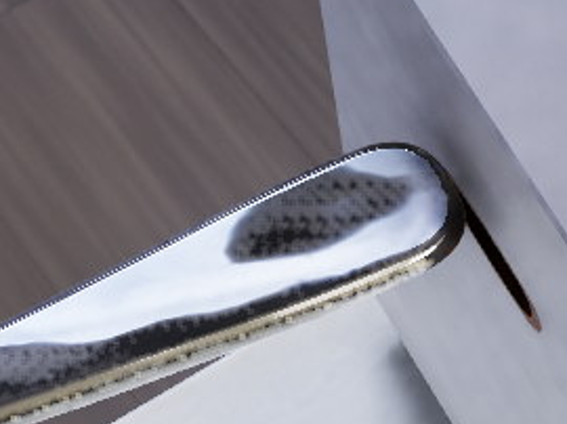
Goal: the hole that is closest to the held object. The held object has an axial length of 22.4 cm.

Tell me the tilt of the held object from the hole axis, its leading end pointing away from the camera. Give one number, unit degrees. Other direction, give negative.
2
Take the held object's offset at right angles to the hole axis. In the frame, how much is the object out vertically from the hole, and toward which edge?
9.6 mm, toward the top edge
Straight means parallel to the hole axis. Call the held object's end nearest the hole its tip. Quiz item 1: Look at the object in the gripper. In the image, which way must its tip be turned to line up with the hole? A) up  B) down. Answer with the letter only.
A
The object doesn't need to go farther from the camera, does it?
Yes, it does.
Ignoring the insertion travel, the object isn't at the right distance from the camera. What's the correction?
Move it farther from the camera.
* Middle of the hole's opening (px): [490, 249]
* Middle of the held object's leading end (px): [452, 182]
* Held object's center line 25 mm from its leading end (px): [269, 263]
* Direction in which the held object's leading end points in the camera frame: [0.90, -0.39, 0.18]
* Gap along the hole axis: 1.1 mm
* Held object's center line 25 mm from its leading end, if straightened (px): [272, 270]
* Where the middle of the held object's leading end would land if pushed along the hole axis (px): [460, 178]
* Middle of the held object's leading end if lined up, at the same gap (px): [482, 253]
